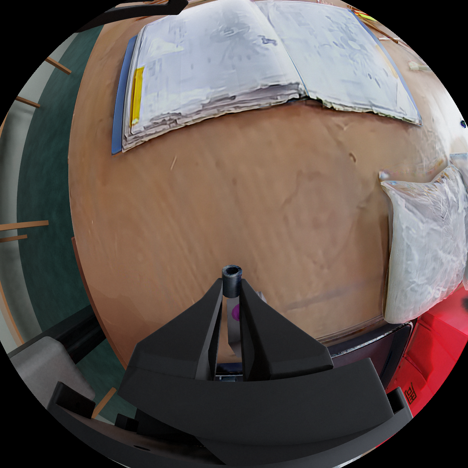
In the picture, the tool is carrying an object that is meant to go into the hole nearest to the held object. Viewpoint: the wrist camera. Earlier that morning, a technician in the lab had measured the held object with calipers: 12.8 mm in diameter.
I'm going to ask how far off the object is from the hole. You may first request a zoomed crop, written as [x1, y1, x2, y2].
[200, 240, 300, 340]
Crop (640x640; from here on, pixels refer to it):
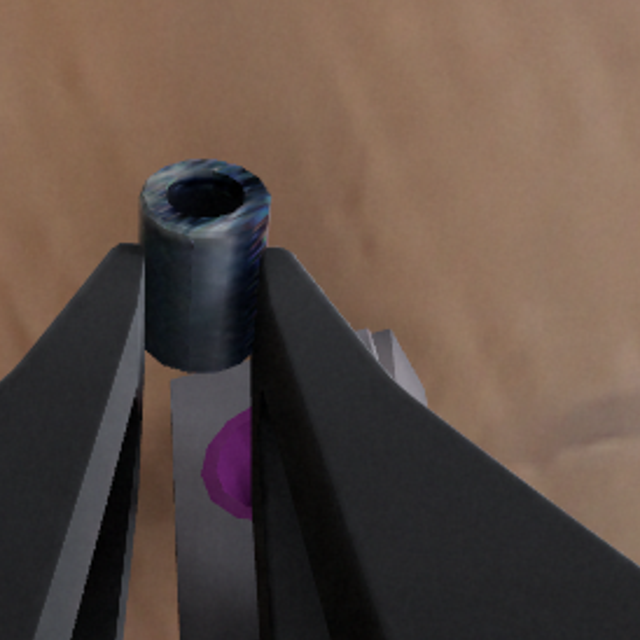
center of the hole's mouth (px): [284, 454]
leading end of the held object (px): [199, 334]
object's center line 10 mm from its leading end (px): [202, 262]
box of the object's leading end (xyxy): [138, 295, 259, 375]
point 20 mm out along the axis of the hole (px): [236, 332]
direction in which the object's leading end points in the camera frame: [-0.04, 0.91, 0.41]
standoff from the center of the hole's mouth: 0.020 m
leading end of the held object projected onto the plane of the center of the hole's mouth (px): [250, 455]
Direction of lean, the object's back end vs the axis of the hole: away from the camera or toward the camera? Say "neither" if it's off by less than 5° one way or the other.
toward
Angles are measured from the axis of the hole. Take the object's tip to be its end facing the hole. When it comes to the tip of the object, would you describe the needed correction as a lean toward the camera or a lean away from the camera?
Toward
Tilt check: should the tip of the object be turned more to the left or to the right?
right
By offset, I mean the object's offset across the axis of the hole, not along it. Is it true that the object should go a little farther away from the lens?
No
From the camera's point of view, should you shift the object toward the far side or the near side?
The near side
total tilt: 19°
